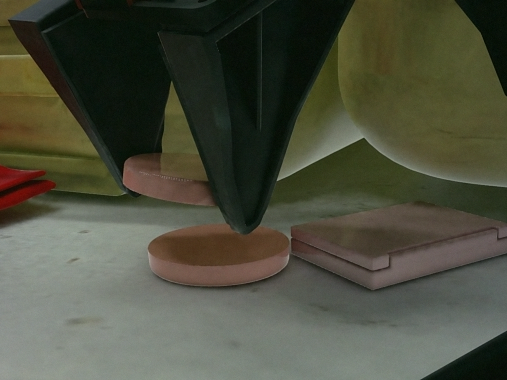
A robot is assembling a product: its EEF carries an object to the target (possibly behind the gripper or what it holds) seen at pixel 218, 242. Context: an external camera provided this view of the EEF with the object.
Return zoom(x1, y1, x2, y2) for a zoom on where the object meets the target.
zoom(70, 50, 370, 350)
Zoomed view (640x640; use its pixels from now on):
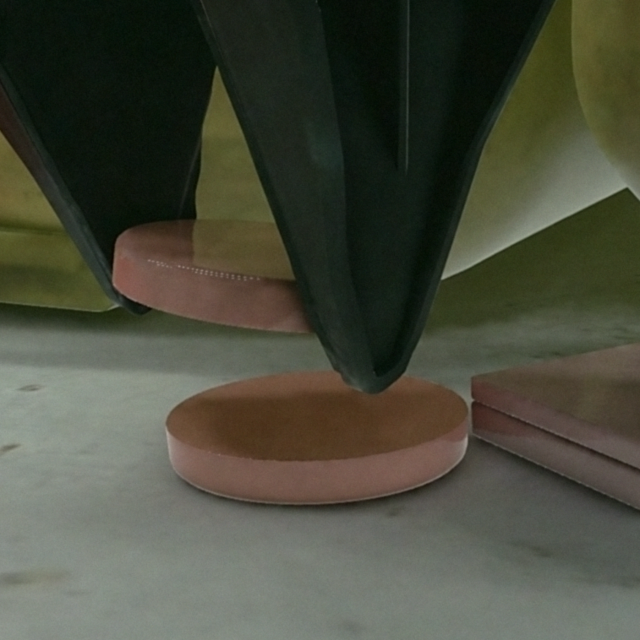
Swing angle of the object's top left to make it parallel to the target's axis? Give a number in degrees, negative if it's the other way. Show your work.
Leading end at (272, 293)
10 mm back along its center line: (278, 238)
If it were straight, that would be at (270, 238)
The difference has a component of 8.0 px right
At about 5.64 px/mm, that's 8.0 / 5.64 = 1.4 mm
Its top leans asin(1.4 / 10) = 8° that way, so its leading end points left
Answer: 8
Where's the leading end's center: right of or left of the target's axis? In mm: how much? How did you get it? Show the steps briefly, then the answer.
Leading end at (272, 293), target at (317, 410)
Gap along the axis ≈ 24.6 mm
Pushed straight on, it lands at (278, 424)
Its miss has a component of 39.1 px left
Scale that way ≈ 5.4 px/mm
Offset = 39.1 / 5.4 = 7.2 mm
Answer: 7.2 mm left
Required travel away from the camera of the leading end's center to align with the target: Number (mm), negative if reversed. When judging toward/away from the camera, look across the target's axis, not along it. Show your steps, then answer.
Leading end at (272, 293), target at (317, 410)
Gap along the axis ≈ 24.6 mm
Pushed straight on, it lands at (278, 424)
Its miss has a component of 11.3 px towards the camera
Scale that way ≈ 1.61 px/mm
Offset = 11.3 / 1.61 = 7.0 mm
Answer: 7.0
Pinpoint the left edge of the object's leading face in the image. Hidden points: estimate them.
(113, 278)
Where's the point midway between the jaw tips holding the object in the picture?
(286, 297)
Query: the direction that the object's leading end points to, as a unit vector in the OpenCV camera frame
[-0.11, 0.97, 0.21]
